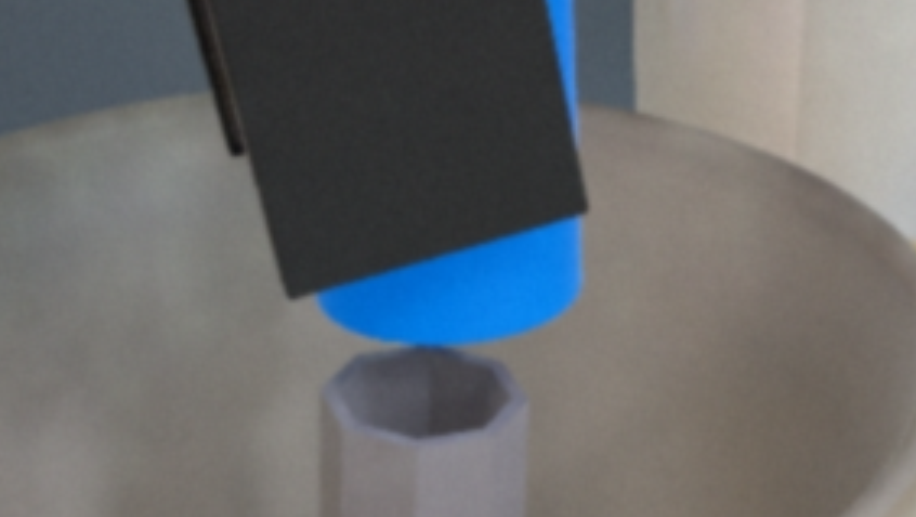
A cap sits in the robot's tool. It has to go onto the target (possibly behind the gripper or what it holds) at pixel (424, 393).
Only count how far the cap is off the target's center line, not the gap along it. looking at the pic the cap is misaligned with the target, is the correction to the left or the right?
to the left
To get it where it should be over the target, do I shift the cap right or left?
left
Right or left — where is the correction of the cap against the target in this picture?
Left
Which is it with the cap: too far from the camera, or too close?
Too far from the camera, 2.4 mm.
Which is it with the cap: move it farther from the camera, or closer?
Move it closer to the camera, 2.4 mm.
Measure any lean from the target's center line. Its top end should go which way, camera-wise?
Toward the camera.
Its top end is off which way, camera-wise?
Away from the camera.
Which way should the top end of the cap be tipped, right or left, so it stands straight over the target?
It should be tipped right.
